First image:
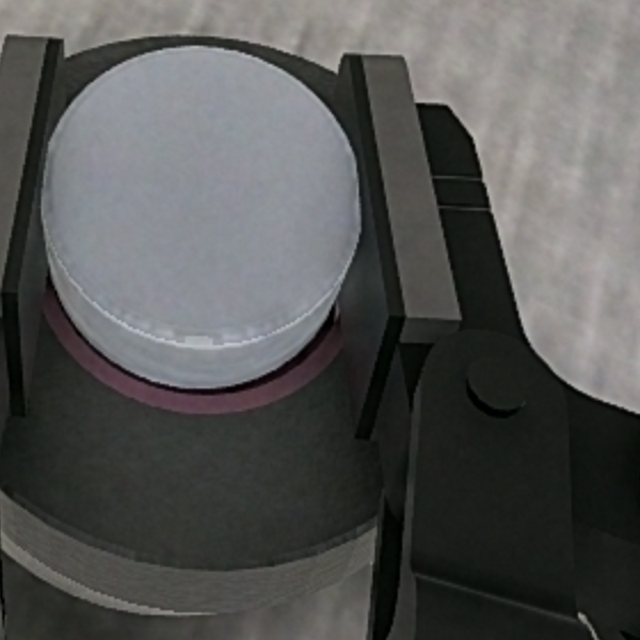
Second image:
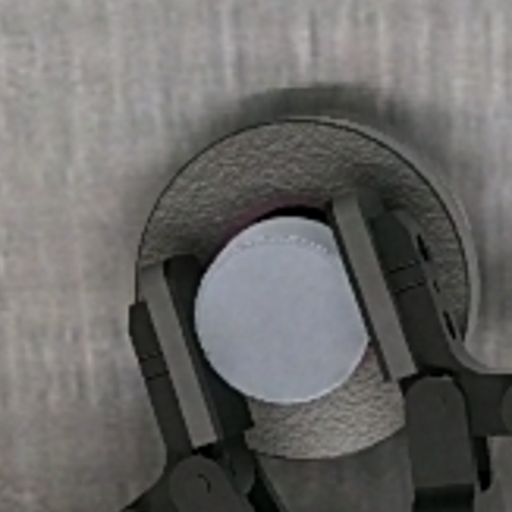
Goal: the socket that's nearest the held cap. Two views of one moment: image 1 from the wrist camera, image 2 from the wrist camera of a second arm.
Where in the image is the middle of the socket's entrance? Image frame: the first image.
x=197, y=249

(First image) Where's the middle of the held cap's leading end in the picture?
x=193, y=239

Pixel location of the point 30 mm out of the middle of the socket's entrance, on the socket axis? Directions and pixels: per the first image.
x=213, y=90

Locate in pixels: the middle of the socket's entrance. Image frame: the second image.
x=299, y=292

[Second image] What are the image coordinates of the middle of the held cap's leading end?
x=294, y=298

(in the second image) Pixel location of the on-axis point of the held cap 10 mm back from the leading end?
x=286, y=312

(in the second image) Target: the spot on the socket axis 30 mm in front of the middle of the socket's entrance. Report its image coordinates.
x=263, y=311

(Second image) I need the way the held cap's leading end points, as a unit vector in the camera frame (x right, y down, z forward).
[0.13, -0.33, 0.93]

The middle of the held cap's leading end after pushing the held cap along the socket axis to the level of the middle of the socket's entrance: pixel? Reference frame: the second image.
x=297, y=296

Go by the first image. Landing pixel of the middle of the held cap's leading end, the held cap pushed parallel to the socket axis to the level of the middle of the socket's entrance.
x=192, y=253

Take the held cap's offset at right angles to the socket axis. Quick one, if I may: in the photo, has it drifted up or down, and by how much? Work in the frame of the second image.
Down, 0.7 mm

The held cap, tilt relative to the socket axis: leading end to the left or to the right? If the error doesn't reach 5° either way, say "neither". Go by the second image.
neither

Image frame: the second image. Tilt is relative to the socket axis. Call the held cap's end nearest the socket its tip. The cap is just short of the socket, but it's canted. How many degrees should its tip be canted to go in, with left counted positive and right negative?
-3.4°

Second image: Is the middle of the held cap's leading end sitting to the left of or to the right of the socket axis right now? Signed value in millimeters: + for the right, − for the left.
-0.3

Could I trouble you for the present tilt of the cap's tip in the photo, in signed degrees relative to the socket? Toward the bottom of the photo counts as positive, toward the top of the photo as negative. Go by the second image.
-9.7°

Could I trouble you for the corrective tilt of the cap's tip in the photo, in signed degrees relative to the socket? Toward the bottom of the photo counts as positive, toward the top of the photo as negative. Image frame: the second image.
+9.7°
